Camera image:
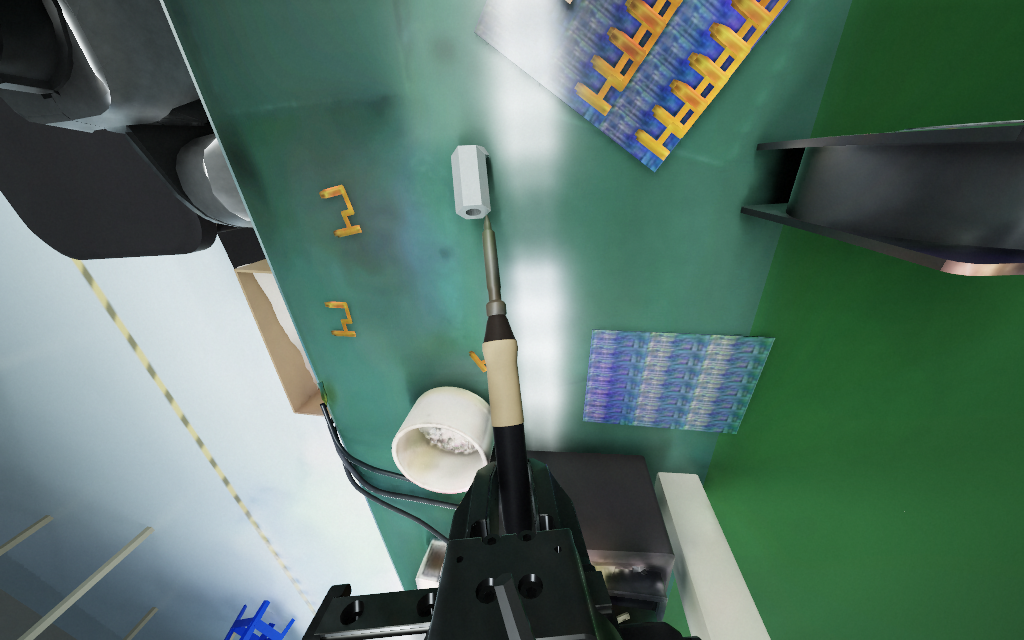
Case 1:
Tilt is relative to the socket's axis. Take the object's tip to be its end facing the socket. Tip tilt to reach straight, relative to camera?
5° toward the camera.
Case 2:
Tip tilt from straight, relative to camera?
5° away from the camera.
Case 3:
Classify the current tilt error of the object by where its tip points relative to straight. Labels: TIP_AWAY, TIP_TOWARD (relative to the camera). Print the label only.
TIP_AWAY
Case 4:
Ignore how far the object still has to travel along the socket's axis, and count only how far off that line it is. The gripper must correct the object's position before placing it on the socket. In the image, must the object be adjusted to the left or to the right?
To the left
